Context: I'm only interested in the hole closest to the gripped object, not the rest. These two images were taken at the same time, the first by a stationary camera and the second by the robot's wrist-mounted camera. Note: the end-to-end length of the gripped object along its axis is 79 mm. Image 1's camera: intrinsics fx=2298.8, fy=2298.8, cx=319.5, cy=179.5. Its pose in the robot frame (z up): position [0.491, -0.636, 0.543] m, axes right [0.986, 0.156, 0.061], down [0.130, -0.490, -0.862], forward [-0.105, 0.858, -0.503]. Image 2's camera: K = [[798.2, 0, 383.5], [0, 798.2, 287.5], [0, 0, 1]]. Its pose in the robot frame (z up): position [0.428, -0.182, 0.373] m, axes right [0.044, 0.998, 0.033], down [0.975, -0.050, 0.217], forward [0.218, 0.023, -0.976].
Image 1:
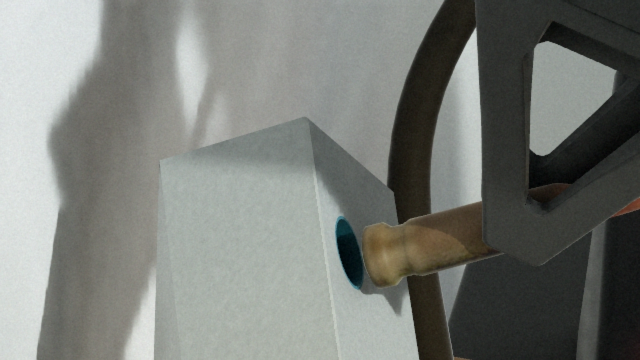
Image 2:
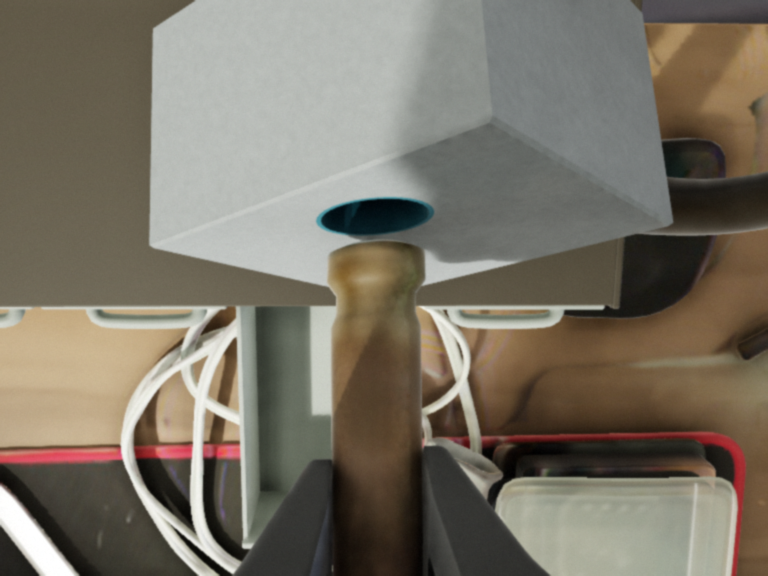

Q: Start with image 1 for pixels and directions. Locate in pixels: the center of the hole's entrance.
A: (349, 252)
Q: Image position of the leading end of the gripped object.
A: (369, 258)
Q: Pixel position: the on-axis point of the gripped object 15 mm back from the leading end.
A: (428, 243)
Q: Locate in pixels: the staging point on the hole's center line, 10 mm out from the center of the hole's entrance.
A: (388, 241)
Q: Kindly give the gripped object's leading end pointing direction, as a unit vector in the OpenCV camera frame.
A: [-0.91, 0.25, 0.32]
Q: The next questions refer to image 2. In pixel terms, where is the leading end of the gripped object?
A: (375, 248)
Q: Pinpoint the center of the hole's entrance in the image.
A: (374, 217)
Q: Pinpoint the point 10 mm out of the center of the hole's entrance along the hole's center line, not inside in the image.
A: (378, 283)
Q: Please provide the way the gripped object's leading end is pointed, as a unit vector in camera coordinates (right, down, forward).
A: [-0.04, -0.97, 0.22]
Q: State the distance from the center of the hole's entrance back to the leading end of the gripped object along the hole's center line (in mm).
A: 4
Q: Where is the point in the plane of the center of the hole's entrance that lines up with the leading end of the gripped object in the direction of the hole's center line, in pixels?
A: (374, 223)
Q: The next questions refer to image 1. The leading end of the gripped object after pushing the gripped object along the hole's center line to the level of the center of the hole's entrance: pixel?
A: (354, 262)
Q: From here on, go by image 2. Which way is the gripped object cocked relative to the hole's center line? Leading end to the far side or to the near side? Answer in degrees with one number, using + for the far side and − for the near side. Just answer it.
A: -0.9
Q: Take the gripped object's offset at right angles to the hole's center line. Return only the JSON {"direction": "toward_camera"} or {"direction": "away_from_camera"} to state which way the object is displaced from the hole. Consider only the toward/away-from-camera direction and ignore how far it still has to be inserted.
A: {"direction": "away_from_camera"}
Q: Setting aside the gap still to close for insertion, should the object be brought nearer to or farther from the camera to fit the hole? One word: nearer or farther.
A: nearer
